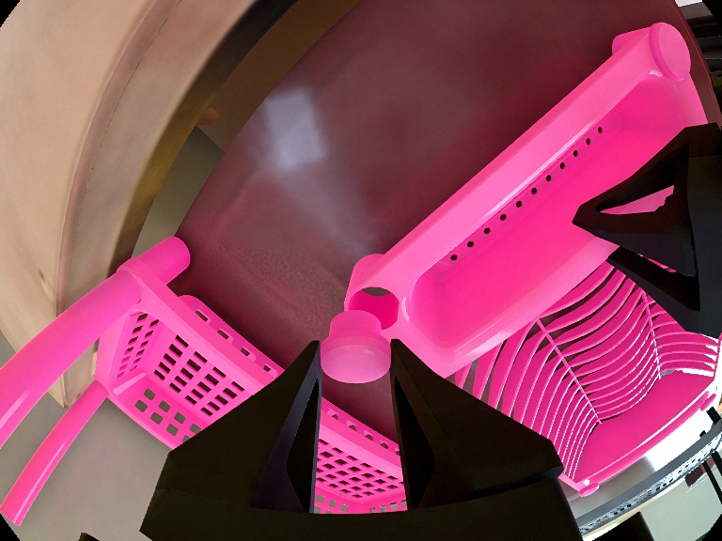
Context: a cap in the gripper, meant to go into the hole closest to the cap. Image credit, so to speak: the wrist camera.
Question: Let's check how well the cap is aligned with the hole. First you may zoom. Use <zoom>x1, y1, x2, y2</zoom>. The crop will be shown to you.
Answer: <zoom>290, 270, 420, 400</zoom>
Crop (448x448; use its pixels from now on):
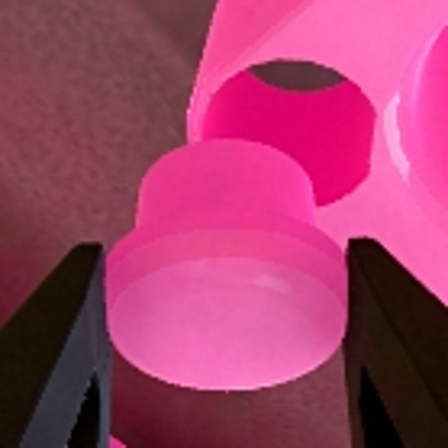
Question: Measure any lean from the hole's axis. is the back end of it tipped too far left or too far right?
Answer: right
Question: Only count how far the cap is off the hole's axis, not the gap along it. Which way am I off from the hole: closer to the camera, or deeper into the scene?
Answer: Deeper into the scene.
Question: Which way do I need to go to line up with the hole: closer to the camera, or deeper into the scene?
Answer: Closer to the camera.
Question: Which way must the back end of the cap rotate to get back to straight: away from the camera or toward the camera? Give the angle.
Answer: Toward the camera, 10°
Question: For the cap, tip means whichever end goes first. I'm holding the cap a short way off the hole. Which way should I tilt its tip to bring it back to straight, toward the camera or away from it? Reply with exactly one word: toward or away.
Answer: away
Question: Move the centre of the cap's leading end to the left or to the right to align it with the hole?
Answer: right
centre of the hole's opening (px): x=291, y=138
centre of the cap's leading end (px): x=226, y=200
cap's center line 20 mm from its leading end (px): x=227, y=330
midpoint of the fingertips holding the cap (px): x=225, y=282
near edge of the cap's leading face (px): x=235, y=138
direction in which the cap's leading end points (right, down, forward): [-0.02, -0.61, 0.79]
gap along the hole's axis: 9.0 mm
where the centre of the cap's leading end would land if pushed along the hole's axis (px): x=233, y=159
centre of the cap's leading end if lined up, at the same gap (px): x=287, y=178
